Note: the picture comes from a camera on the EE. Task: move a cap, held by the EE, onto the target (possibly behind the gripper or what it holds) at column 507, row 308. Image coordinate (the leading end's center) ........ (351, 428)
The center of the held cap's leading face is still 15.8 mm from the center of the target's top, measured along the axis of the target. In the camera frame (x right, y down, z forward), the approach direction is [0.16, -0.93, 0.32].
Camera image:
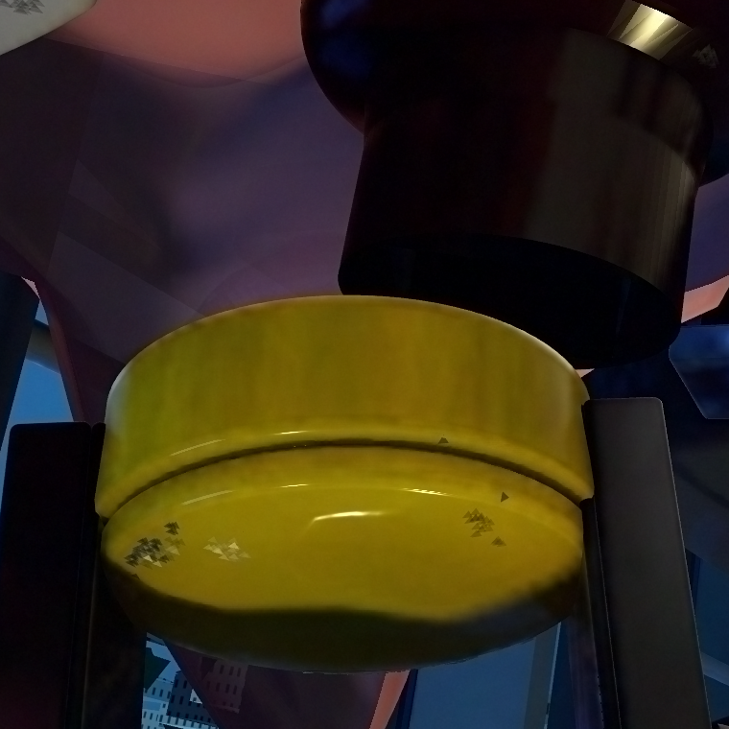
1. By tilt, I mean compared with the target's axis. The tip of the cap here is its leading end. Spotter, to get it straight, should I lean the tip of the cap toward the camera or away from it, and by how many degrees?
Toward the camera, 13°
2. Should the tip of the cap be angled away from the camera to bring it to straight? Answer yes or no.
no
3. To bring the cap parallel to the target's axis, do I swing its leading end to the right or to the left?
Right
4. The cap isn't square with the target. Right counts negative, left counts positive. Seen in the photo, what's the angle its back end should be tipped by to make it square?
10°
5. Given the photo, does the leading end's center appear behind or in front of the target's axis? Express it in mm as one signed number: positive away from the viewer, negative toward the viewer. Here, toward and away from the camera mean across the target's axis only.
-6.8
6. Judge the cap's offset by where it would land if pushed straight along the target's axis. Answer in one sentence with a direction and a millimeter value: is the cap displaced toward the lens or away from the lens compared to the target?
It is displaced 6.8 mm toward the lens.
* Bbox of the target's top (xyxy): [338, 231, 681, 370]
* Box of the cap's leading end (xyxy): [106, 295, 591, 528]
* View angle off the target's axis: 68 degrees
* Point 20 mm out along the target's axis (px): (474, 518)
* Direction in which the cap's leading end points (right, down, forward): [-0.03, -0.86, 0.51]
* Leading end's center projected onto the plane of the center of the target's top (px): (384, 257)
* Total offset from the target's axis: 13.5 mm
